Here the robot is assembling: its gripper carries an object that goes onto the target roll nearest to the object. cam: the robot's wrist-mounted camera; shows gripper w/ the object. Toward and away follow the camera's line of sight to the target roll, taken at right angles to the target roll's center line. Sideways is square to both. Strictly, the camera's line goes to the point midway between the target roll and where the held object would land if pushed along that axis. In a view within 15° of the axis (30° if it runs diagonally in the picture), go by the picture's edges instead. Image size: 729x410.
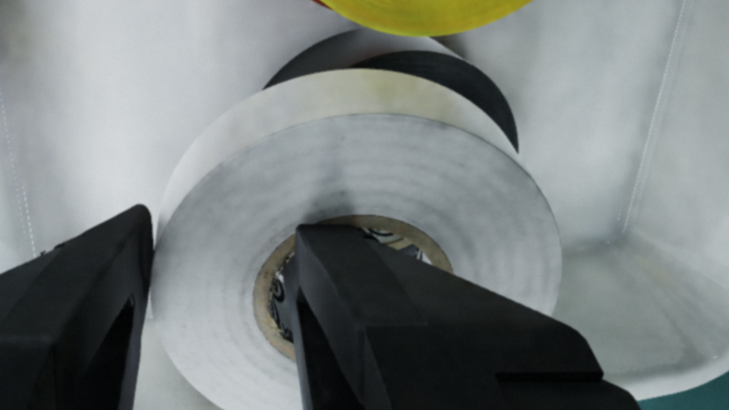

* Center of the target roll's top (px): [389, 188]
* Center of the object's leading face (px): [341, 242]
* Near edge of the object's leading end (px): [234, 105]
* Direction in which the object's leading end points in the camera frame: [0.01, -0.55, 0.84]

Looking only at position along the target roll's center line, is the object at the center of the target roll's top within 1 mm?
No
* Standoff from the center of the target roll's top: 24.2 mm
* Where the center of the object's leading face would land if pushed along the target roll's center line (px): [305, 189]

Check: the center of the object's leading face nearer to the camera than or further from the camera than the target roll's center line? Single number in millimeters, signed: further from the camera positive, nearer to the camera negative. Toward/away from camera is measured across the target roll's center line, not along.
-14.8

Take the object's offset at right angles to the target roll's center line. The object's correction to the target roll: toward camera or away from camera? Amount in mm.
Away from camera, 14.8 mm.

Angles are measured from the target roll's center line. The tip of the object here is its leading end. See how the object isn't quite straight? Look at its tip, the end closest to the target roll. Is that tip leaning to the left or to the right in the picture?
Right

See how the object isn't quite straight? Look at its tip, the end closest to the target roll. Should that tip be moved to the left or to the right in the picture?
Left
